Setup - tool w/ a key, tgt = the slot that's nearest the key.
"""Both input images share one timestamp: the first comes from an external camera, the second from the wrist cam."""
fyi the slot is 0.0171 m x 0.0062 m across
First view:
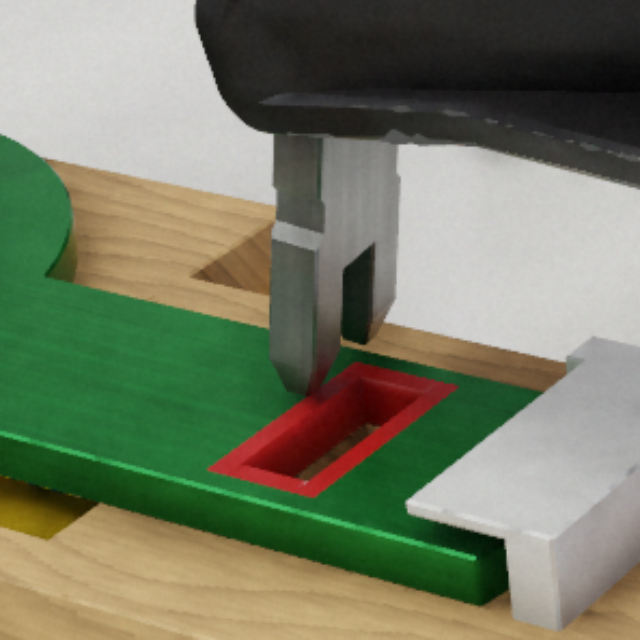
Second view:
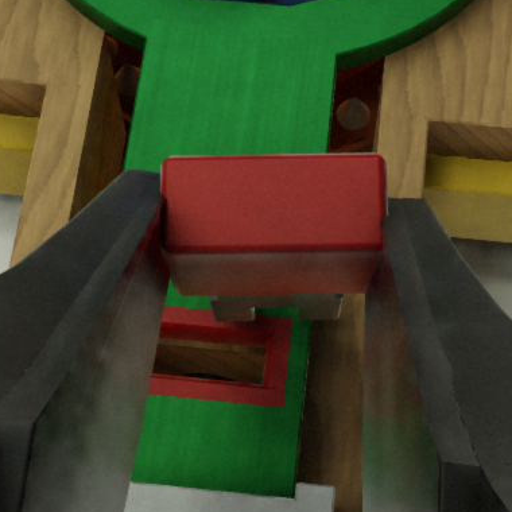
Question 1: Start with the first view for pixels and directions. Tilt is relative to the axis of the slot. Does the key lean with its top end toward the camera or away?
toward

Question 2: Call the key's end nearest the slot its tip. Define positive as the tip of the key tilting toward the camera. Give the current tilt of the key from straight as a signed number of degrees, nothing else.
-5

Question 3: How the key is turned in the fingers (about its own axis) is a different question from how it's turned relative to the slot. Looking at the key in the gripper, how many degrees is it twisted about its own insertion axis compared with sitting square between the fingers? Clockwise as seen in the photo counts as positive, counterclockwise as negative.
-7°

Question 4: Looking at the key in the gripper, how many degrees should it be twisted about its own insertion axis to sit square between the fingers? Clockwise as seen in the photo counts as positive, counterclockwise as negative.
7°

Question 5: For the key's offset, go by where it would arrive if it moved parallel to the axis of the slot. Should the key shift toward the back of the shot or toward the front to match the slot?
Toward the front

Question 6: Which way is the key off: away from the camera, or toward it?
away

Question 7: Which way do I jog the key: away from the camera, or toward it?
toward

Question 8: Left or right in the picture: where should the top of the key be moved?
Left

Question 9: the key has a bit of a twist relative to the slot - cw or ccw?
ccw
